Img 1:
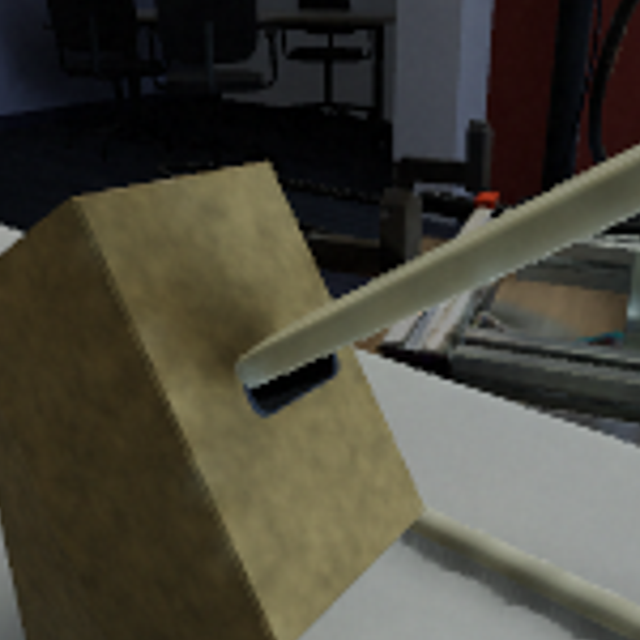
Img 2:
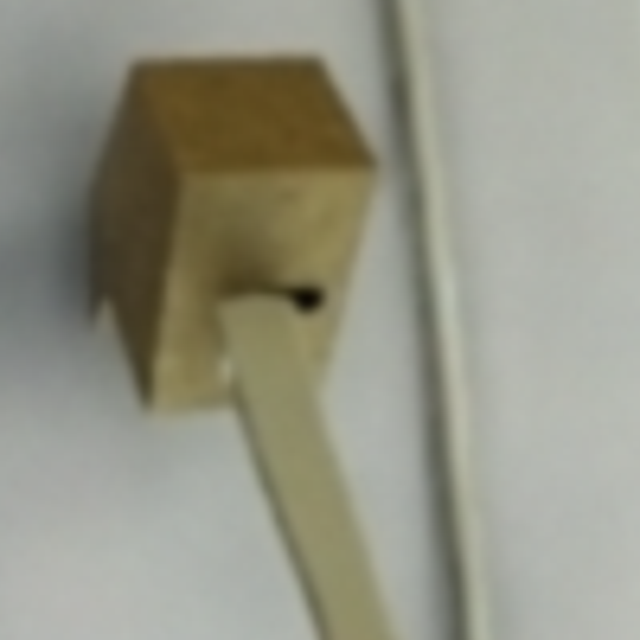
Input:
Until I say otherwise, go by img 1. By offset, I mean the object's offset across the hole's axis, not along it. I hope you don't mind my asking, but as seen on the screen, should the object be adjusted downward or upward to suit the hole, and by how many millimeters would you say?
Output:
Downward, 3 mm
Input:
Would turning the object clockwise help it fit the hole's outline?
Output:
Yes.
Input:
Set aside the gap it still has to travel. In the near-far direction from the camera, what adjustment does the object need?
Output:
Move it farther from the camera.
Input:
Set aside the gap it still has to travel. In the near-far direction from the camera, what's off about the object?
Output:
It's too near the camera.
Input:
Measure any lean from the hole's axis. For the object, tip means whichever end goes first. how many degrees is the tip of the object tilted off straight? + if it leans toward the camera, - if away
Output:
-7°
